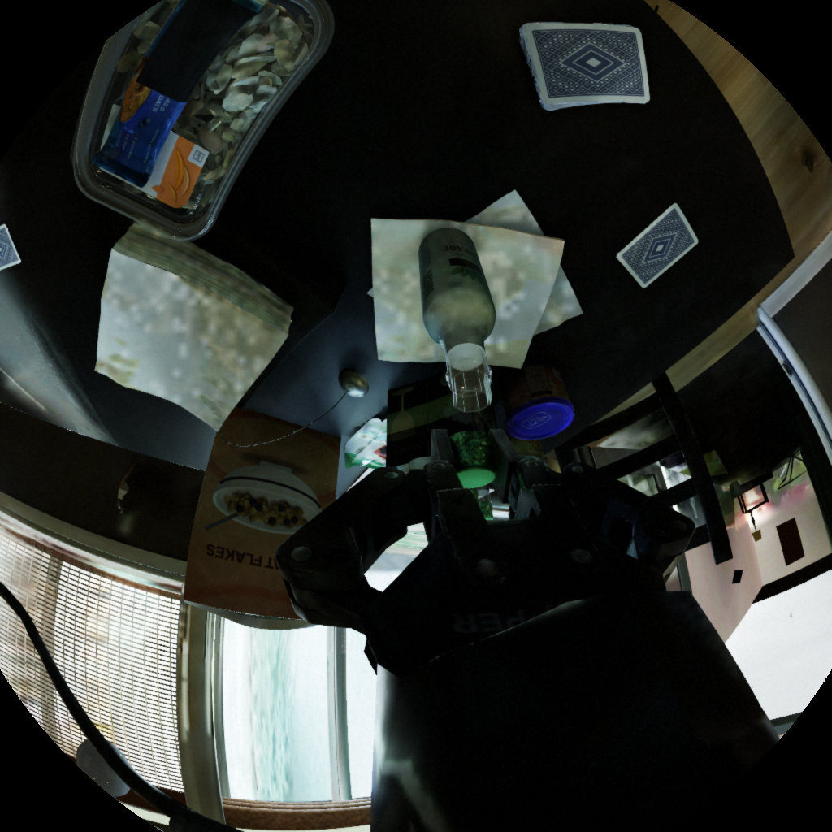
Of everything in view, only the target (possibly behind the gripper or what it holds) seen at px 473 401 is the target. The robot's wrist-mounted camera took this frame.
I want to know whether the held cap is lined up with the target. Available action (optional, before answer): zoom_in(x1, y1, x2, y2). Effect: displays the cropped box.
zoom_in(400, 390, 530, 520)
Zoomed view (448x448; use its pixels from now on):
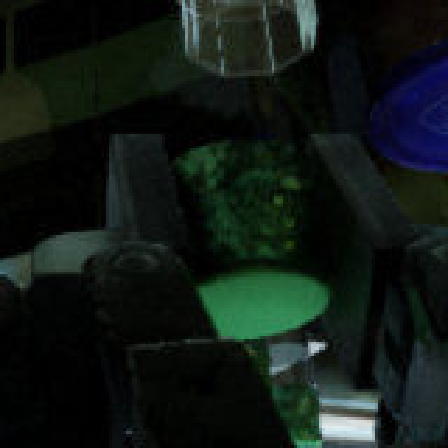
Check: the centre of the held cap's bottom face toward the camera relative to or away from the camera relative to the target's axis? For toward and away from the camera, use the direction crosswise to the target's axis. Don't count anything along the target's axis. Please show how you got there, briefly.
Leading end at [234, 184], target at [253, 39]
Gap along the axis ≈ 20.8 mm
Pushed straight on, it lands at [220, 67]
Its miss has a component of 23.2 px away from the camera
Scale that way ≈ 3.72 px/mm
Offset = 23.2 / 3.72 = 6.2 mm
Final answer: Away
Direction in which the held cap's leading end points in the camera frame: [-0.04, -0.81, 0.58]
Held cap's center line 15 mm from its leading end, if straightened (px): [243, 278]
